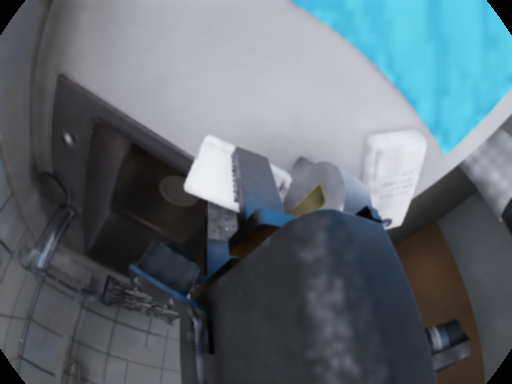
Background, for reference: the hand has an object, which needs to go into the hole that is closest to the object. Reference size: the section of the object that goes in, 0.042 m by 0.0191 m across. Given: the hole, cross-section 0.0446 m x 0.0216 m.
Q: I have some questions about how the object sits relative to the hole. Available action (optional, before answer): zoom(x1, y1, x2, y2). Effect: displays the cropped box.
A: zoom(180, 110, 400, 330)
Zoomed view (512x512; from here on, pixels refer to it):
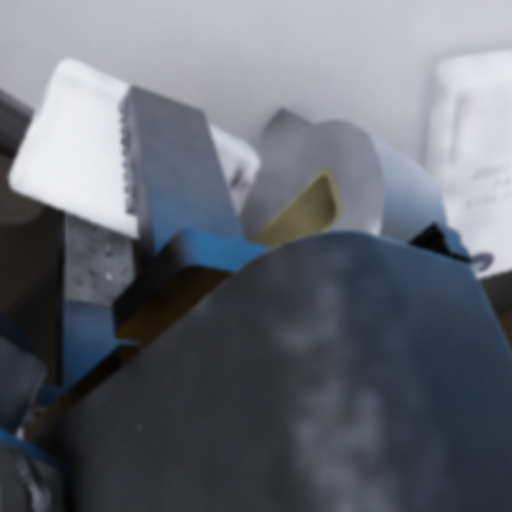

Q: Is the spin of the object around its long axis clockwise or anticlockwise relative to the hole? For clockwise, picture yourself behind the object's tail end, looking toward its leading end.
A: Anticlockwise

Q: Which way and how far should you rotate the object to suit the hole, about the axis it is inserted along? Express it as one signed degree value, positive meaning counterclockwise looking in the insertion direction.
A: -26°

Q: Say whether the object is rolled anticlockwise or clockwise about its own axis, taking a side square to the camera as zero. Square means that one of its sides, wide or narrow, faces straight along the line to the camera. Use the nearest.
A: Clockwise

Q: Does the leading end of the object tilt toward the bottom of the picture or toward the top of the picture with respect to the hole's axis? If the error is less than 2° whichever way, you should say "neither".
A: neither

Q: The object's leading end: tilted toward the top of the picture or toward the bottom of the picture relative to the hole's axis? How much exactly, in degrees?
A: 1° down

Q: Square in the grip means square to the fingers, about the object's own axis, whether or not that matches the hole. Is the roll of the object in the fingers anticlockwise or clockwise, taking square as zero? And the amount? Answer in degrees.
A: 25° anticlockwise

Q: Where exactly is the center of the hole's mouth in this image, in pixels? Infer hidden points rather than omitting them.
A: (290, 230)

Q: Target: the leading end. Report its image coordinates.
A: (228, 204)

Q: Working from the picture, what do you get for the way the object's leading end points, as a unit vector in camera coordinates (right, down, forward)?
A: [0.87, 0.38, 0.32]

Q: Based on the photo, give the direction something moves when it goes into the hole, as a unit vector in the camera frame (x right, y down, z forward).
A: [0.88, 0.36, 0.32]

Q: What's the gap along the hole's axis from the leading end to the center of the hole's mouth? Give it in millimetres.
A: 25.7 mm

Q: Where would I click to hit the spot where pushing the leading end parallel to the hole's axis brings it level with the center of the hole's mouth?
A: (287, 229)
